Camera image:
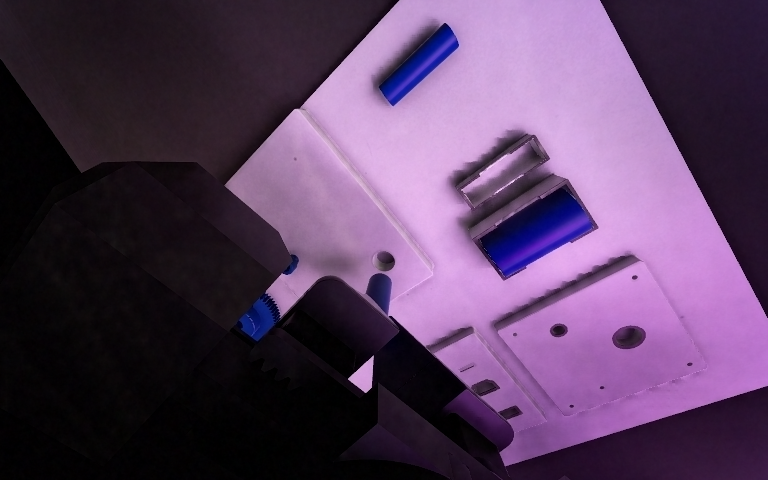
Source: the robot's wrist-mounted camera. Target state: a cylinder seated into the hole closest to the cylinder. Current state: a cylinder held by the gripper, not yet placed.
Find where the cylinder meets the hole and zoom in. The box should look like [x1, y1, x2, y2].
[310, 230, 410, 330]
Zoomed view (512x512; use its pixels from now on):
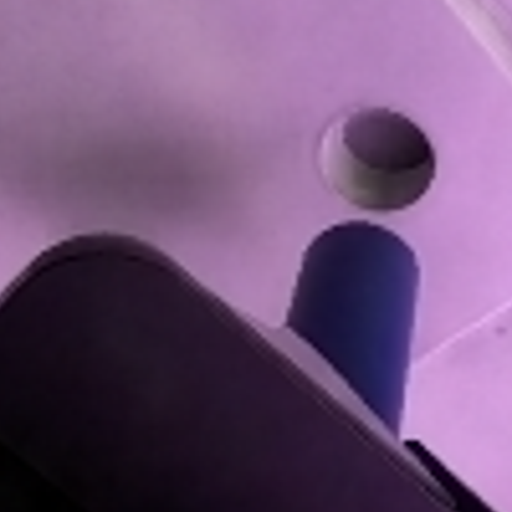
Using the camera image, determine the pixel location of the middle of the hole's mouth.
(377, 161)
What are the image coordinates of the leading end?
(360, 272)
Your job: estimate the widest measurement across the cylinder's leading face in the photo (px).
120
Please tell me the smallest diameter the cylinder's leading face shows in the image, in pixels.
103
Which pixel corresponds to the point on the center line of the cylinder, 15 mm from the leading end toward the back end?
(348, 335)
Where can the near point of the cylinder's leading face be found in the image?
(377, 222)
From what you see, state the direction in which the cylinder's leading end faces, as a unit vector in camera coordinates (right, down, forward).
[0.09, -0.37, 0.92]
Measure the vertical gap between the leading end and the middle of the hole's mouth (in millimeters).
26.4
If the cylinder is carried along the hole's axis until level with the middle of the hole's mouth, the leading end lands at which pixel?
(389, 182)
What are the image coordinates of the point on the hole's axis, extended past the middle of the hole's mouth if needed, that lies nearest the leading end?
(347, 248)
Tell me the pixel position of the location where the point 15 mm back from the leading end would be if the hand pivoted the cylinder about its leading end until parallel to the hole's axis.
(341, 334)
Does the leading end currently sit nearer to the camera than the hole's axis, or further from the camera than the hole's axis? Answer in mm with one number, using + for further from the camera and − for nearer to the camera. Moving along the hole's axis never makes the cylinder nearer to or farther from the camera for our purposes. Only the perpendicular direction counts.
2.8
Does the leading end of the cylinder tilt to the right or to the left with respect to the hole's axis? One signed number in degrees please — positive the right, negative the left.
-3
